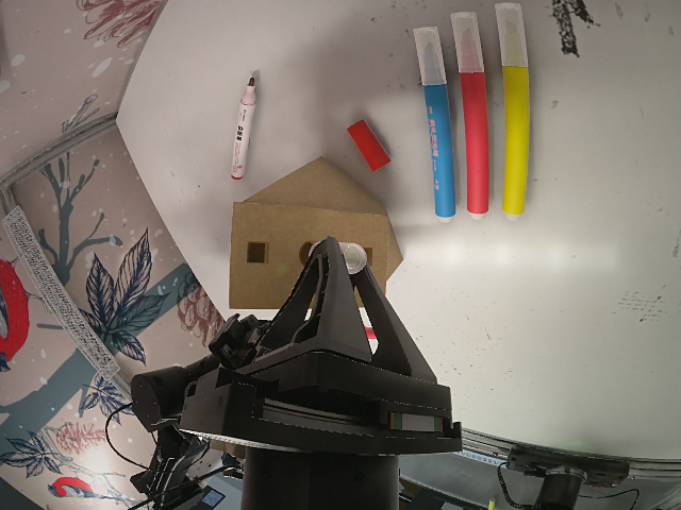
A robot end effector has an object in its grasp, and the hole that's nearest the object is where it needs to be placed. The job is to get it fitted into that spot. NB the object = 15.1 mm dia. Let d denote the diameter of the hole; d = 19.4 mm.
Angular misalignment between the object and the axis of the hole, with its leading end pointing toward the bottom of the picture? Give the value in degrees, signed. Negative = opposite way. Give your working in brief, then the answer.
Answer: Leading end at [320, 254]
30 mm back along its center line: [347, 257]
If it were straight, that would be at [339, 254]
The difference has a component of 3.4 px toward the bottom of the picture
At about 2.02 px/mm, that's 3.4 / 2.02 = 1.7 mm
Its back end leans asin(1.7 / 30) = 3° that way, so its leading end points toward the top of the picture
Final answer: -3
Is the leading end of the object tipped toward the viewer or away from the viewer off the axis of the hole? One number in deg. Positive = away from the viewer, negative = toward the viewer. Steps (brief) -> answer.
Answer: If it were straight, the object would be seen about 18° from end-on
It's seen about 26° from end-on
Its back end leans 26 - 18 = 8° away from the viewer, so its leading end points toward the viewer
Final answer: -8
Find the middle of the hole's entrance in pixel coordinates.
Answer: [313, 254]
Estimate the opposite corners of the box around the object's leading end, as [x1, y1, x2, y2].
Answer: [308, 241, 332, 267]
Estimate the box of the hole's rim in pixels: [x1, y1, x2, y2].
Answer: [299, 239, 327, 269]
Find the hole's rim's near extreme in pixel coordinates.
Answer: [299, 255]
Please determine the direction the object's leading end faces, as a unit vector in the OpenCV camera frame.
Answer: [-0.50, -0.05, 0.87]
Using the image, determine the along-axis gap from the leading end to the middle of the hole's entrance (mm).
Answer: 20.2 mm
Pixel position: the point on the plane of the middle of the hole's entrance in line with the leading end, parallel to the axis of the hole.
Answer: [311, 254]
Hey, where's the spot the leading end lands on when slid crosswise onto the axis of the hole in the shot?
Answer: [323, 254]
